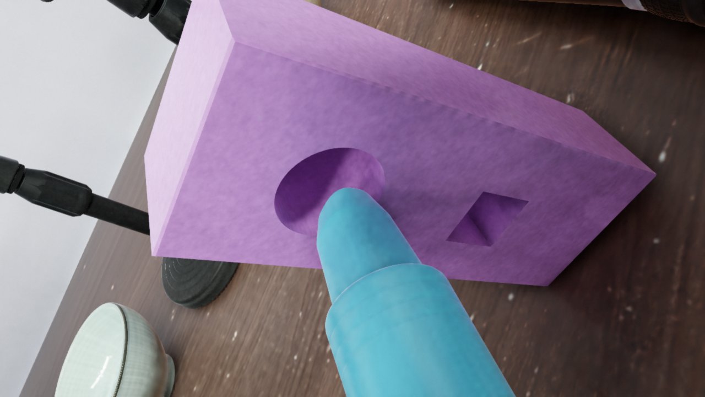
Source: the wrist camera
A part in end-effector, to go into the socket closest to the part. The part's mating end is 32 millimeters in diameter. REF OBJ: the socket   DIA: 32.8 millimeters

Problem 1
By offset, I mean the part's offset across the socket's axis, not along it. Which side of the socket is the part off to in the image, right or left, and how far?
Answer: Right, 1.5 mm

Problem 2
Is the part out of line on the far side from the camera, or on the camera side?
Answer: On the far side from the camera, 6.2 mm.

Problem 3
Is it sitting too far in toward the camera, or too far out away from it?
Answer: Too far out away from it

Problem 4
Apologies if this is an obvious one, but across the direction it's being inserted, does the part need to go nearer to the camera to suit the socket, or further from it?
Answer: nearer
